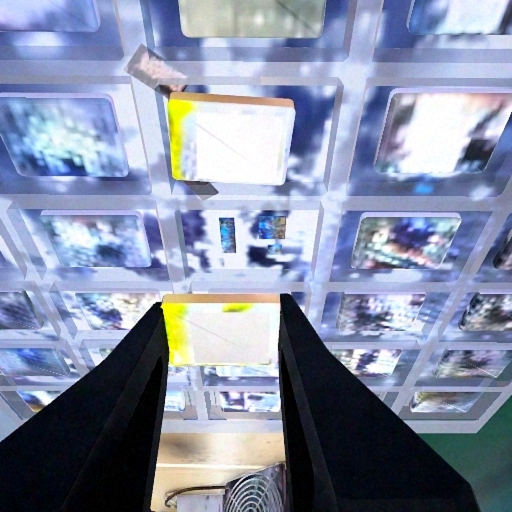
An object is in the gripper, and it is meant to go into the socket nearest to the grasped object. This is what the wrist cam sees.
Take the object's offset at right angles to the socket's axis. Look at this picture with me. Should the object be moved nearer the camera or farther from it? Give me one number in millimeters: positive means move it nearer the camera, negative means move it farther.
-4.4 mm

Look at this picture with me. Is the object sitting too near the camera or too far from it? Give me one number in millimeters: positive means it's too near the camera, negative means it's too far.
+4.4 mm

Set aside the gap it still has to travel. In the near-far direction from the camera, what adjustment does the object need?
Move it farther from the camera.

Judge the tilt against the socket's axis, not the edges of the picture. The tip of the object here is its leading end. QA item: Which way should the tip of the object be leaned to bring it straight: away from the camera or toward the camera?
The tip should be leaned 9° toward the camera.

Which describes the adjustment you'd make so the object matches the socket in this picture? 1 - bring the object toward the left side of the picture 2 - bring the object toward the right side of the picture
2
